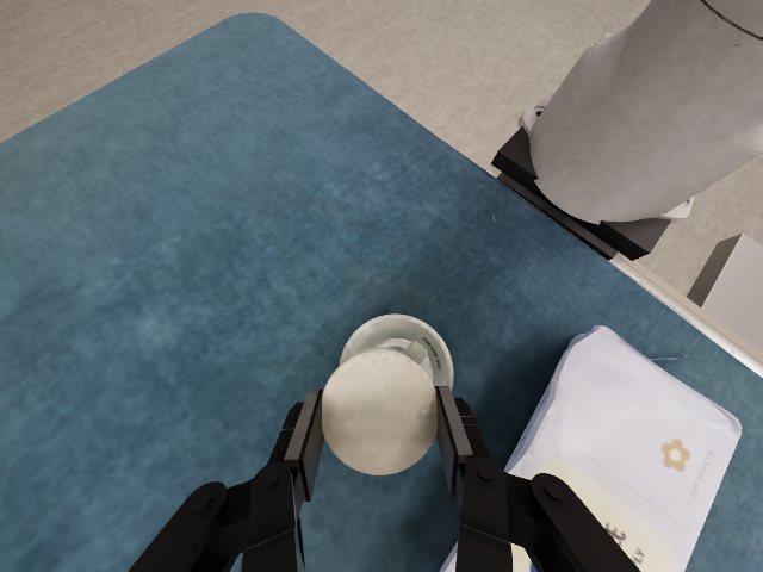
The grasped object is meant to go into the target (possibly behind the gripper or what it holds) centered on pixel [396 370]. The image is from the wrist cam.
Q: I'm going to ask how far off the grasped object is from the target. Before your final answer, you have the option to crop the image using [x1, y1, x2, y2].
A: [180, 240, 510, 570]
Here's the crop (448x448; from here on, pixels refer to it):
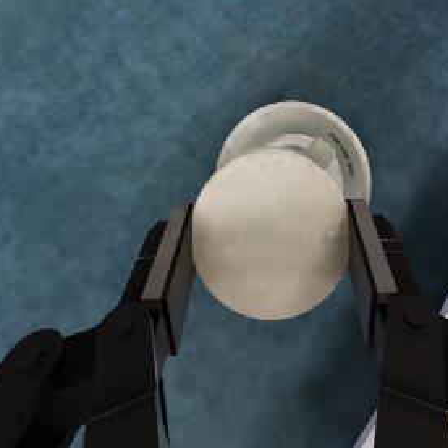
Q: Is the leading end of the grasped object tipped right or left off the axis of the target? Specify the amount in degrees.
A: right, 1°
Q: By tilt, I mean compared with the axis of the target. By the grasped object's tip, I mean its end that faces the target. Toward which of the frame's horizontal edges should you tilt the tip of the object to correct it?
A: Toward the bottom edge
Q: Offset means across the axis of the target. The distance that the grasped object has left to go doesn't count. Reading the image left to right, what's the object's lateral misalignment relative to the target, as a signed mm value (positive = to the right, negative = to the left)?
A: -10.8 mm
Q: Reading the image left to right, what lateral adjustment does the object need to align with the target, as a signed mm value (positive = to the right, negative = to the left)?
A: +10.8 mm
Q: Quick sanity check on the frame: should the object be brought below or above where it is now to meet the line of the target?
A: Above
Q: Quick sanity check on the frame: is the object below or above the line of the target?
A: Below
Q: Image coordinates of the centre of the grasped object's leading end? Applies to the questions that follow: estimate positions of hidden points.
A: (271, 216)
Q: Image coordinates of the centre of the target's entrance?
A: (293, 177)
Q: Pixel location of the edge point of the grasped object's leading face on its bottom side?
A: (271, 289)
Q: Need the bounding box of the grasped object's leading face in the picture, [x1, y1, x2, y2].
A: [202, 146, 340, 289]
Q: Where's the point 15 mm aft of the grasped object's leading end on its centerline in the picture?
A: (270, 230)
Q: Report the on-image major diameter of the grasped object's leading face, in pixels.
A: 144 px
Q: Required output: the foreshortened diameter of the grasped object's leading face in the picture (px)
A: 138 px
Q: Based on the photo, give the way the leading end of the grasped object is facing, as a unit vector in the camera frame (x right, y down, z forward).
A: [0.01, 0.10, 0.99]
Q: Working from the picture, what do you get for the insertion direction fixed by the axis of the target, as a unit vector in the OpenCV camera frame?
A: [-0.02, 0.30, 0.95]
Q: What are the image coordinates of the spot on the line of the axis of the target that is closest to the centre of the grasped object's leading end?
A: (298, 177)
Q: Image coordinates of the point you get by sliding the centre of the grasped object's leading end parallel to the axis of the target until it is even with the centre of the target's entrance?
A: (270, 210)
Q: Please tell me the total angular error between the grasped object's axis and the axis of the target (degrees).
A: 12°
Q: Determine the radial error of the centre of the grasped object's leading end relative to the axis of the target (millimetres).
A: 17.9 mm
